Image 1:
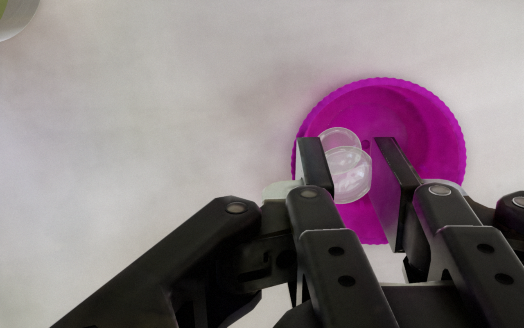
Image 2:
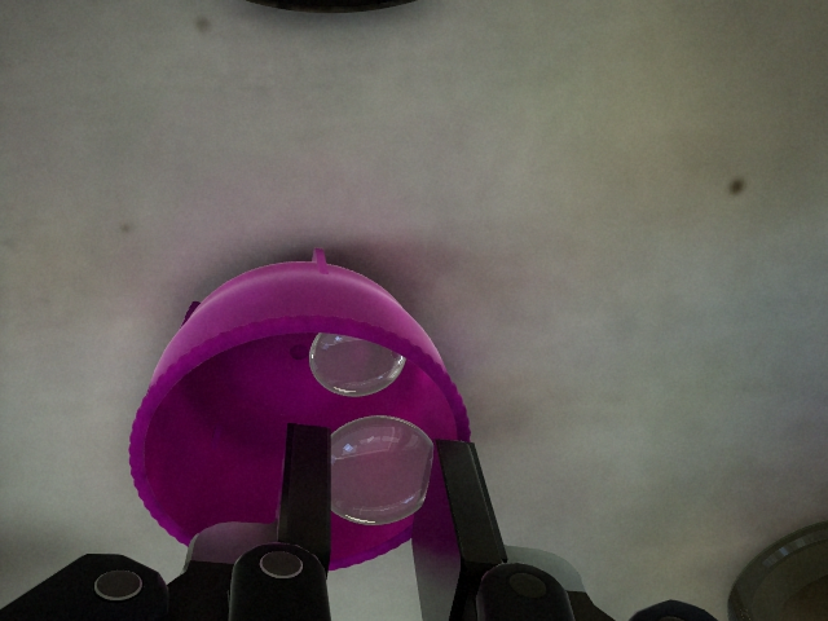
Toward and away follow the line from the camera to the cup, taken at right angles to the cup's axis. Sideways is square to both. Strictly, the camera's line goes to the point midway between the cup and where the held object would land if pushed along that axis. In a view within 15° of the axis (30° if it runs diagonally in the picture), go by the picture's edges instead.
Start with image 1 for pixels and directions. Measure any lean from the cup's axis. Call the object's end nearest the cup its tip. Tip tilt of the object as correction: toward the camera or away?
As correction, the tip should be tilted 11.5° away from the camera.

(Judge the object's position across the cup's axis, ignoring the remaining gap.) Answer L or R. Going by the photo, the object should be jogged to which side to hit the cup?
R
